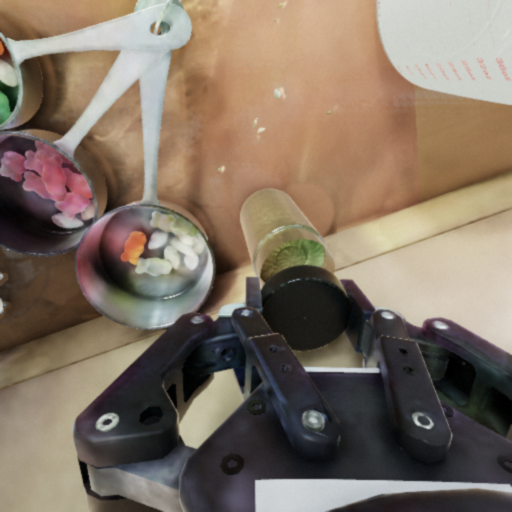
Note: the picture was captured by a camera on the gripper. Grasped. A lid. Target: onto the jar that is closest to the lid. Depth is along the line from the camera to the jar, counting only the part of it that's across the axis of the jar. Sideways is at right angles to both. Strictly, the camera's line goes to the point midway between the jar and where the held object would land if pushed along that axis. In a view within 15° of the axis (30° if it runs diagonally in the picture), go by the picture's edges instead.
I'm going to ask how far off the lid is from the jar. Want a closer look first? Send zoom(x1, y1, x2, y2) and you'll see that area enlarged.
zoom(230, 220, 380, 370)
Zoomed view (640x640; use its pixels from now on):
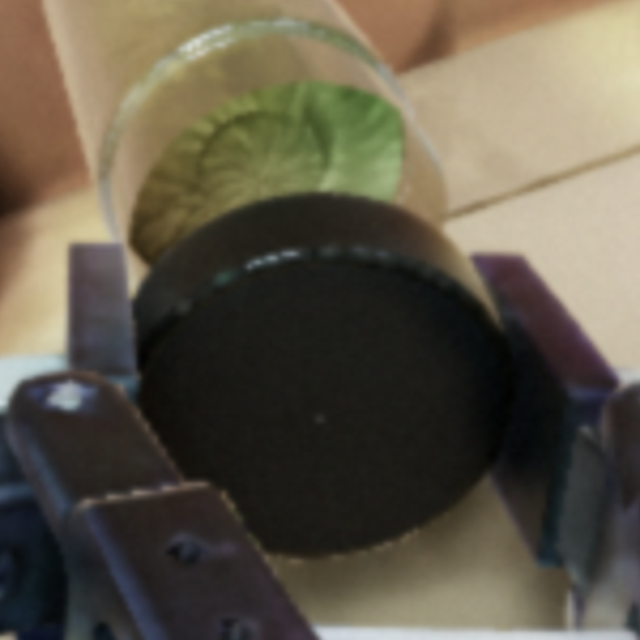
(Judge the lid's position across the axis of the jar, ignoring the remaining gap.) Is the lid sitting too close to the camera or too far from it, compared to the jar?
Too far
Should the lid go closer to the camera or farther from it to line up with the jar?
Closer
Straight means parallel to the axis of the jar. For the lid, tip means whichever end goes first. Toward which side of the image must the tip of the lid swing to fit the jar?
Left
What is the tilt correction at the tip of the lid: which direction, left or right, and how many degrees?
Left, 7°
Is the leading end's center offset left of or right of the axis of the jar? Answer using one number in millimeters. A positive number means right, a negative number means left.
-5
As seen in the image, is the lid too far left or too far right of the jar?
Too far left
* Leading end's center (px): (303, 351)
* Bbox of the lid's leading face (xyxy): [118, 190, 490, 491]
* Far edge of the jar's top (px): (312, 283)
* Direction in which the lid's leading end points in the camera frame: [-0.02, -0.48, 0.88]
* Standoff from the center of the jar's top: 21 mm
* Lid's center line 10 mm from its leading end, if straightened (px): (327, 403)
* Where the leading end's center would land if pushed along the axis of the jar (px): (260, 257)
